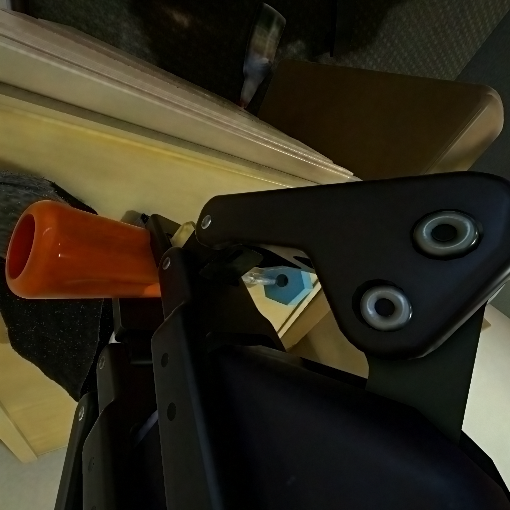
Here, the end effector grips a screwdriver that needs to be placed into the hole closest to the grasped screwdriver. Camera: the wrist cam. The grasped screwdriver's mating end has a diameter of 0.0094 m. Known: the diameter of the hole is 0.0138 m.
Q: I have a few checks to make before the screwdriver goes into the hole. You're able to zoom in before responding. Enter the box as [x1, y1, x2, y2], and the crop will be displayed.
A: [230, 220, 330, 320]
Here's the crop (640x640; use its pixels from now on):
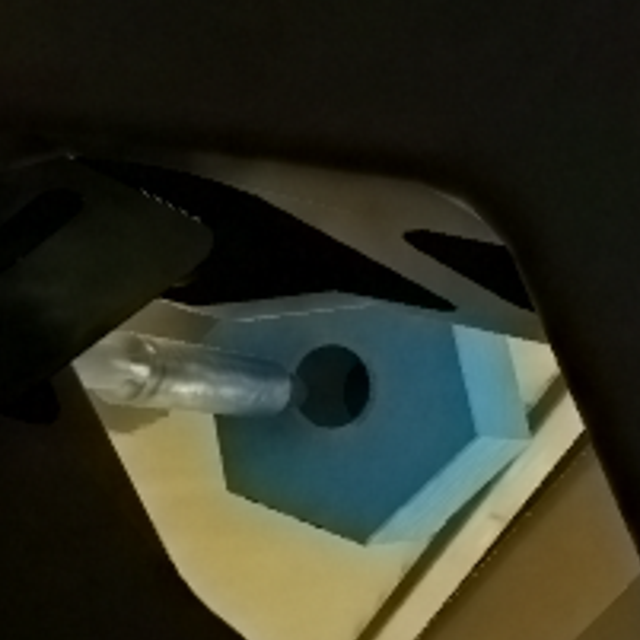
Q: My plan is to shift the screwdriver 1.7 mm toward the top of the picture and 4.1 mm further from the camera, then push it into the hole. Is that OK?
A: No. That move goes the wrong way. Shift the screwdriver 1.7 mm toward the top of the picture and 4.1 mm nearer to the camera. Then push it straight in.
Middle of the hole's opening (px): [330, 386]
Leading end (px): [303, 393]
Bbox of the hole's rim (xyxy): [292, 344, 370, 428]
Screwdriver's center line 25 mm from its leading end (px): [237, 383]
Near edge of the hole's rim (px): [369, 391]
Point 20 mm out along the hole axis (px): [279, 379]
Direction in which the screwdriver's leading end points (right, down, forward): [0.49, 0.16, 0.86]
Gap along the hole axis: 1.4 mm
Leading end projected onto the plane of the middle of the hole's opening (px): [306, 393]
